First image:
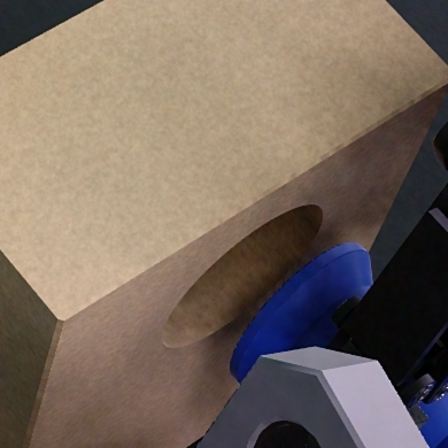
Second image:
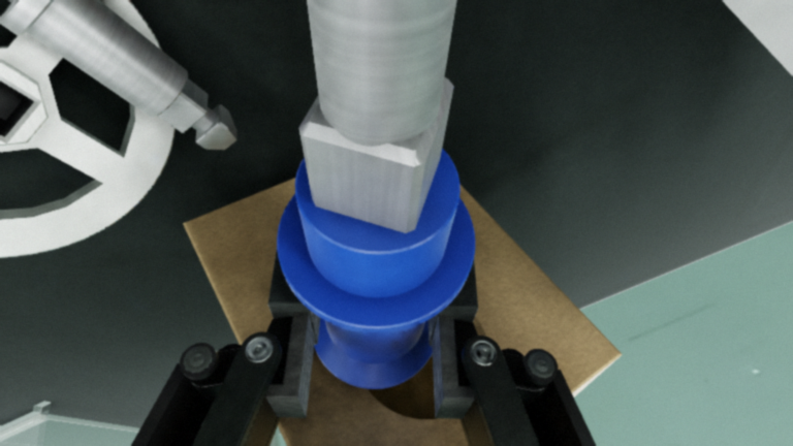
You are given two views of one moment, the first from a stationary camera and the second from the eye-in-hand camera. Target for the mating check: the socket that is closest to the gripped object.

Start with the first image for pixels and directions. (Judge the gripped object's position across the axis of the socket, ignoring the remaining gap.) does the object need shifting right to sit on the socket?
no
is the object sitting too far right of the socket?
yes
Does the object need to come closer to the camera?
Yes.
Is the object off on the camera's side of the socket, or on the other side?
the other side
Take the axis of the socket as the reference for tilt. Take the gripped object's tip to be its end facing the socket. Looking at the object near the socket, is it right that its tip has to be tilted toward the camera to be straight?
Yes
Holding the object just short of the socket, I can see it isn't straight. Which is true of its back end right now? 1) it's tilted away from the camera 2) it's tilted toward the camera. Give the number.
2
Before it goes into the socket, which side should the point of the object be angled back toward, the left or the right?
It should be angled back toward the right.
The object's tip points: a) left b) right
a
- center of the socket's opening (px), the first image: x=243, y=277
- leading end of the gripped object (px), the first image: x=295, y=310
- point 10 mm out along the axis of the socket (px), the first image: x=280, y=320
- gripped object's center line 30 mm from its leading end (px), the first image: x=417, y=428
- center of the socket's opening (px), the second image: x=422, y=348
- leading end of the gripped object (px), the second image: x=375, y=324
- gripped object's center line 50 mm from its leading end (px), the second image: x=377, y=217
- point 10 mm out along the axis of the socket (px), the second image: x=426, y=332
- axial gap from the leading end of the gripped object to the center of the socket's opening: 7.1 mm
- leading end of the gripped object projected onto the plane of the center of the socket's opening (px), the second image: x=375, y=335
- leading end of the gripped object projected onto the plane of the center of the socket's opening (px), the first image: x=269, y=280
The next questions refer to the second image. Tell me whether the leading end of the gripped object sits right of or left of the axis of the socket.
left
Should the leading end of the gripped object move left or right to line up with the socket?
right
